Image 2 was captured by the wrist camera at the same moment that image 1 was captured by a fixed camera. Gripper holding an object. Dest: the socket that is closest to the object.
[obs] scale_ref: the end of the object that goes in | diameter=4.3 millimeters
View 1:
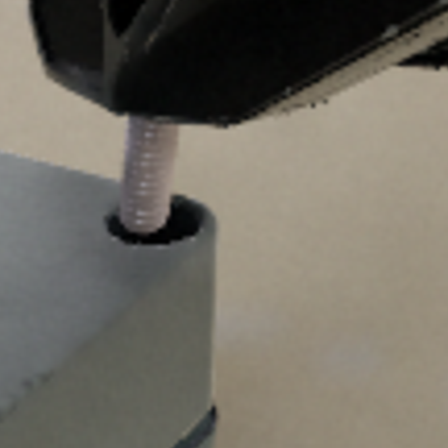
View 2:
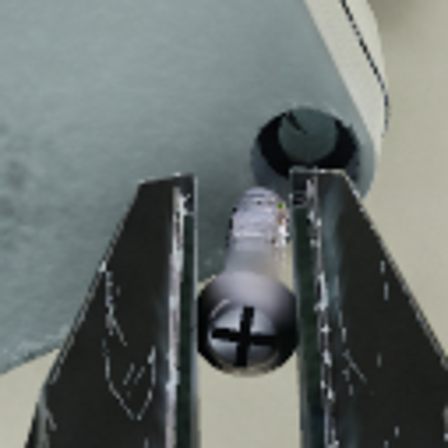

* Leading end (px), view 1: x=142, y=222
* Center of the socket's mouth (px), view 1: x=153, y=219
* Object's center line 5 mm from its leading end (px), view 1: x=148, y=171
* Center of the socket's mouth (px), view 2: x=304, y=162
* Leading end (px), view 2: x=260, y=210
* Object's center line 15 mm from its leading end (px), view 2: x=250, y=285
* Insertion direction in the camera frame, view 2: [0.04, -0.26, 0.96]
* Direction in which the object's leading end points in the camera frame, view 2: [0.04, -0.34, 0.94]
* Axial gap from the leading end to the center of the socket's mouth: 2.3 mm
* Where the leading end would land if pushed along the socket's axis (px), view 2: x=261, y=203
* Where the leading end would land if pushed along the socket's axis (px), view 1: x=141, y=246

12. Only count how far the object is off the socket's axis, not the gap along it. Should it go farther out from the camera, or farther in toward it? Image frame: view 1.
Farther out from the camera, 4.5 mm.

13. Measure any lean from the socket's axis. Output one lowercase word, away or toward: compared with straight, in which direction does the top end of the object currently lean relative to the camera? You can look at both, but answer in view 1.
toward

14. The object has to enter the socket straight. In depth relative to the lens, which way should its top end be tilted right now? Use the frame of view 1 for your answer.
Away from the lens
